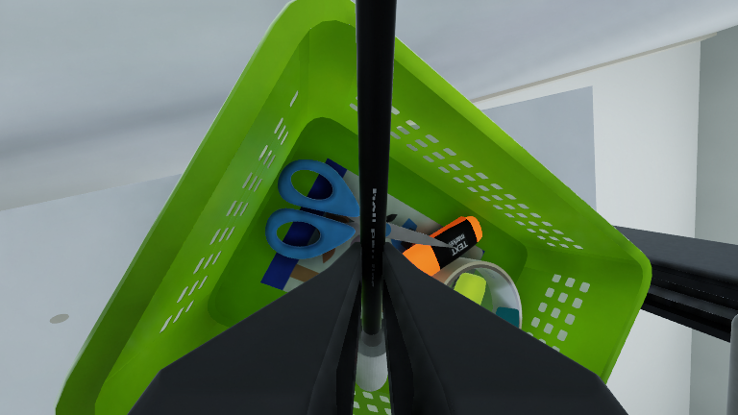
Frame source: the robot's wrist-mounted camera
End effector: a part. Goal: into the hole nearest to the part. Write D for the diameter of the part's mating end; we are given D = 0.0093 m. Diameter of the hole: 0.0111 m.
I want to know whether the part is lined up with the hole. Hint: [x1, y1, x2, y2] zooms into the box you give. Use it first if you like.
[320, 270, 420, 370]
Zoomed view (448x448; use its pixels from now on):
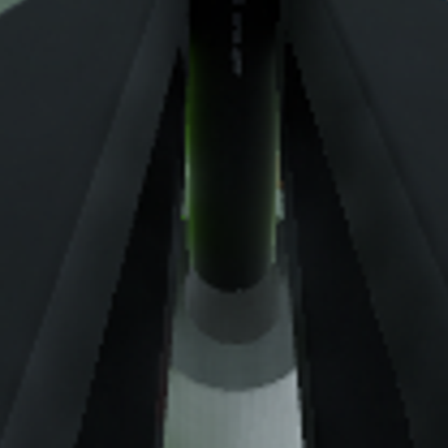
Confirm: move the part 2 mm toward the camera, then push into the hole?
No. Tilt the part's rear end 4° toward the camera, pivoting on its leading end. Then make that move, and guide it straight in.
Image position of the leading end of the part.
(231, 255)
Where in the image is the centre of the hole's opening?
(234, 291)
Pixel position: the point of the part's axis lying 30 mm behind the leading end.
(234, 71)
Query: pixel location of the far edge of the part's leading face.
(233, 216)
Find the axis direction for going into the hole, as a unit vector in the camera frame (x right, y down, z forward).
[-0.02, 0.80, 0.60]
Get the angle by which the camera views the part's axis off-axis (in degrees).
32°
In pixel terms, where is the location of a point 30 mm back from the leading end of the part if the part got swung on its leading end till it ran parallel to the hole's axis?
(239, 91)
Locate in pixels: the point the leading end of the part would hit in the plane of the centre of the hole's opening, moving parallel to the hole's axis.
(230, 273)
